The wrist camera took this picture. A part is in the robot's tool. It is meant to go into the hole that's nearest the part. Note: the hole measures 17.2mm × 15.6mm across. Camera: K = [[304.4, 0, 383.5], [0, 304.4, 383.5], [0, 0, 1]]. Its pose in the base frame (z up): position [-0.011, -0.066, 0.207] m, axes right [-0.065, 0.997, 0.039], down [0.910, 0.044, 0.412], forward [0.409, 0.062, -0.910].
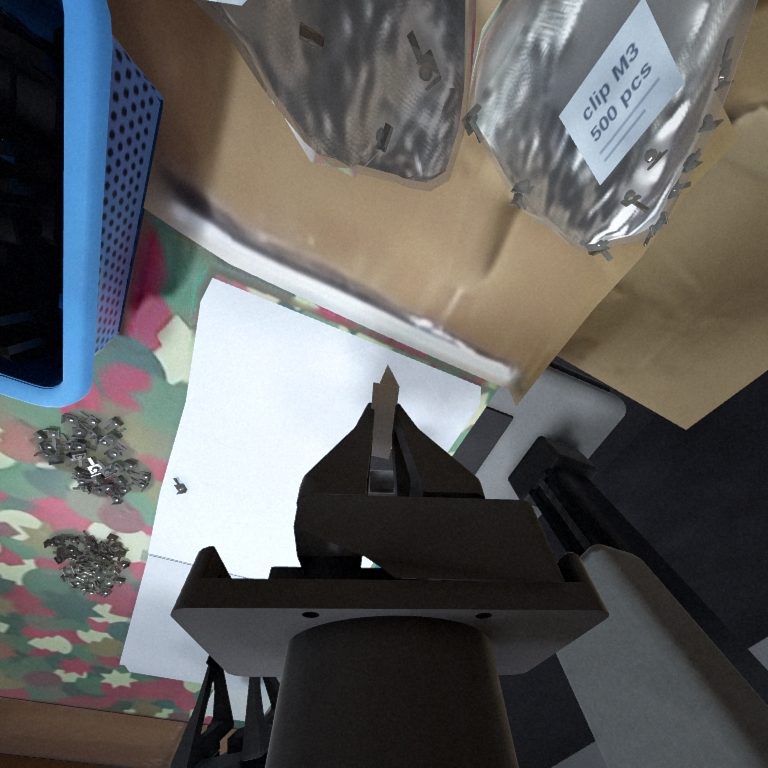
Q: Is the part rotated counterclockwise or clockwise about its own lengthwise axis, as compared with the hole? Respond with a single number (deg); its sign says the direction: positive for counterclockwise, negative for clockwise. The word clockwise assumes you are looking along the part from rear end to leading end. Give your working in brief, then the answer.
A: Across its leading end, its midline runs from [370, 448] to [390, 452]
Matched to the hole, that would run from [369, 450] to [390, 450]
So it's rolled about 13° clockwise
Answer: -13

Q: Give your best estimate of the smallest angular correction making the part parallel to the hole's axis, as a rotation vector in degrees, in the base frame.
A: [0, 2, 0]

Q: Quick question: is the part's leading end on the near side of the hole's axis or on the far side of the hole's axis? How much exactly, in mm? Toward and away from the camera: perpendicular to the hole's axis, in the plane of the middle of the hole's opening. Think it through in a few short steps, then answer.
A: Leading end at [380, 450], hole at [383, 481]
Gap along the axis ≈ 28.1 mm
Pushed straight in, it lands at [377, 478]
Its miss has a component of 2.2 px to the far side
Scale that way ≈ 1.36 px/mm
Offset = 2.2 / 1.36 = 1.6 mm
Answer: far side, 1.6 mm

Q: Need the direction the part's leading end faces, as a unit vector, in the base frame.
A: [0.97, 0.00, -0.22]

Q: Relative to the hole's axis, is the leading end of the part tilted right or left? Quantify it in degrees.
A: 0 degrees

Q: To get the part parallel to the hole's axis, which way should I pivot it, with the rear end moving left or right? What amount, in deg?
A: 0 degrees
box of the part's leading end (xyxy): [368, 441, 391, 459]
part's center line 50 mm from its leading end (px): [386, 382]
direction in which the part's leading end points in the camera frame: [-0.07, 0.79, 0.60]
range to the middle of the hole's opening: 20.4 cm
